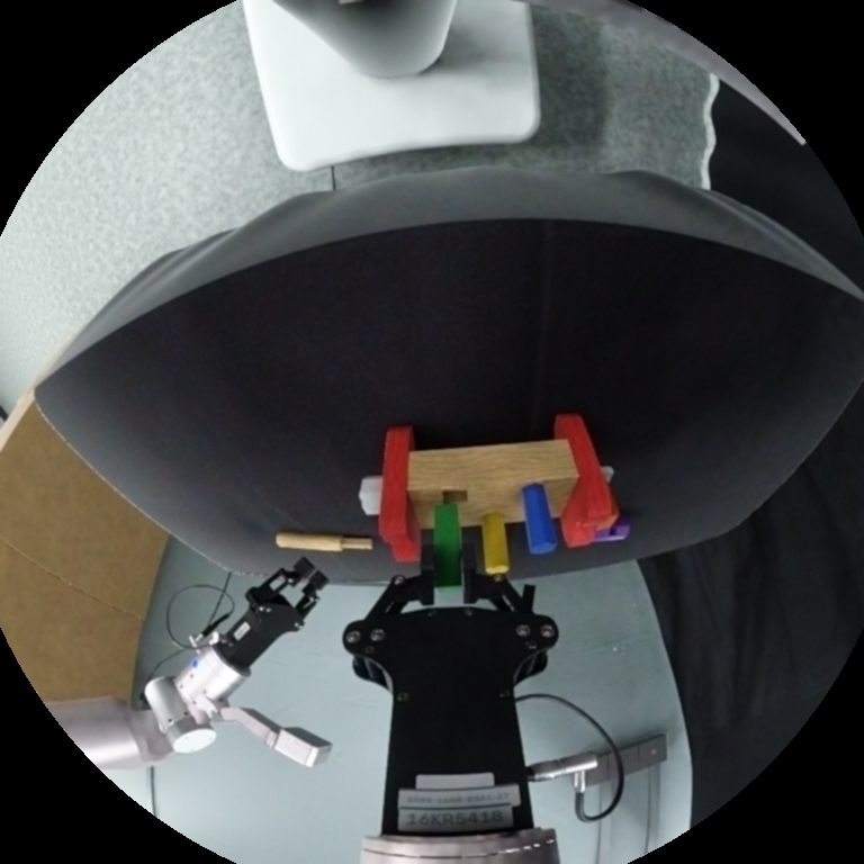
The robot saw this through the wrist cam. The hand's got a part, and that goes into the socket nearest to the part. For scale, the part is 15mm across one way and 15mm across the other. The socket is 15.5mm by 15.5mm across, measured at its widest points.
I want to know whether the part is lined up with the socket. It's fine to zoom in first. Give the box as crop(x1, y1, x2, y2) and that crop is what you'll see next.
crop(390, 460, 530, 600)
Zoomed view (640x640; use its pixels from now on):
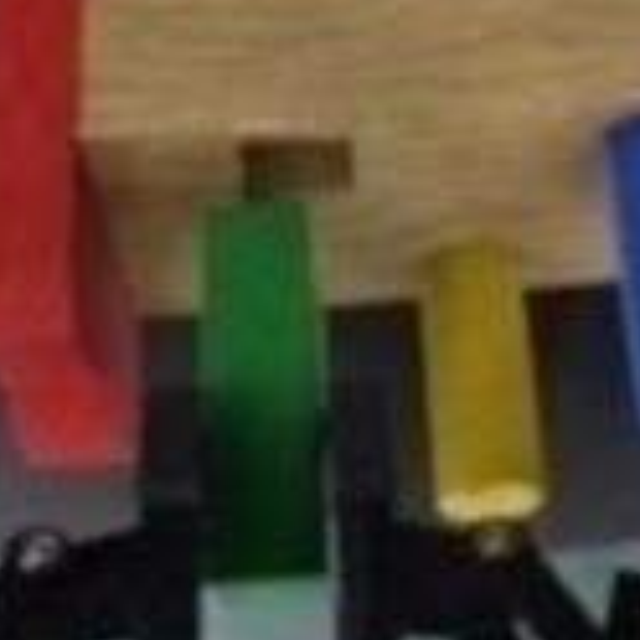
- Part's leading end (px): (260, 221)
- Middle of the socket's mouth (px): (298, 169)
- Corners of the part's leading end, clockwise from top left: (198, 202), (306, 191), (319, 238), (217, 248)
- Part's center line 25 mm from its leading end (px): (266, 386)
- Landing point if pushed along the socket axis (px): (259, 194)
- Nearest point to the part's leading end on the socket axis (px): (300, 196)
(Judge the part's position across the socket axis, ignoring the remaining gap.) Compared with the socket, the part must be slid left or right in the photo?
Right
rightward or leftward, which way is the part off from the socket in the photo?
leftward
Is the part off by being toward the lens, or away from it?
Away from the lens, 6.7 mm.
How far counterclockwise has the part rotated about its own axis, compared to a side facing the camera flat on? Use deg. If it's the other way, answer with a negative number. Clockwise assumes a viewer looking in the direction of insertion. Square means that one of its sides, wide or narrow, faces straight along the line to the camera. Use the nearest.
8
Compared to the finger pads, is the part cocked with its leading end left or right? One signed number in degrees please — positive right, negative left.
0
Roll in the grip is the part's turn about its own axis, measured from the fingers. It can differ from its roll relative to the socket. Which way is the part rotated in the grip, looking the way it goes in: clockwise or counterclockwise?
counterclockwise
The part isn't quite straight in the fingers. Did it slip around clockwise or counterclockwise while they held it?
It slipped around counterclockwise, 9 degrees.
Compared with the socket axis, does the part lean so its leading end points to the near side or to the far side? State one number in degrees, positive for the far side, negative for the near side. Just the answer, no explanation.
-1
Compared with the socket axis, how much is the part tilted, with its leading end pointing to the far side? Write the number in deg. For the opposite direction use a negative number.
-1
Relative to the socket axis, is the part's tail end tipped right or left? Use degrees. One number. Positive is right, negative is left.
0
